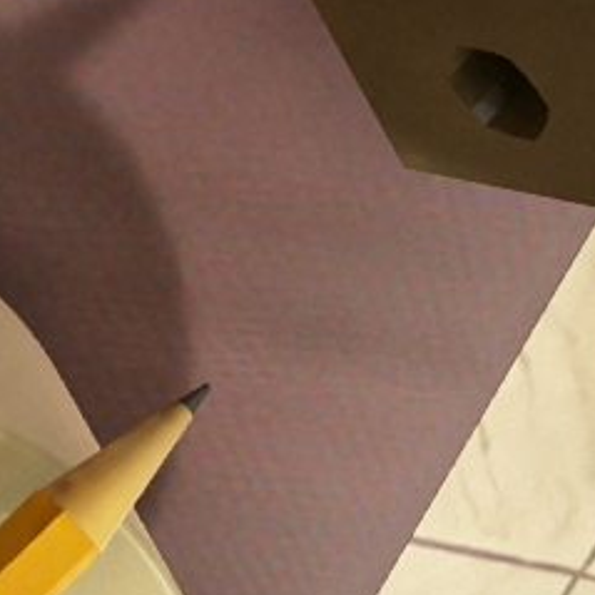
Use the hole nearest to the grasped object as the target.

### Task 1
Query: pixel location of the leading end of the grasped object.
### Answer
(208, 385)
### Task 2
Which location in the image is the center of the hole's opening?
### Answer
(496, 93)
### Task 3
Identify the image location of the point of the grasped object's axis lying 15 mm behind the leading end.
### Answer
(84, 506)
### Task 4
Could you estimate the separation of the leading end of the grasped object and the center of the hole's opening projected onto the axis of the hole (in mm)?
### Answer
35 mm
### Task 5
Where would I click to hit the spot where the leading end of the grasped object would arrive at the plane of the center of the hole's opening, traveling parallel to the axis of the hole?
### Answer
(478, 110)
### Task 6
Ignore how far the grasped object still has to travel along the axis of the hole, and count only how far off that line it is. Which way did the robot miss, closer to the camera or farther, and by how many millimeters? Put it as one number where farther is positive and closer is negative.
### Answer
+4 mm
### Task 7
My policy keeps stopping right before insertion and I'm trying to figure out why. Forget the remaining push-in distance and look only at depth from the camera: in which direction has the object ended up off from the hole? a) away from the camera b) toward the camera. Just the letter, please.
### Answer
a
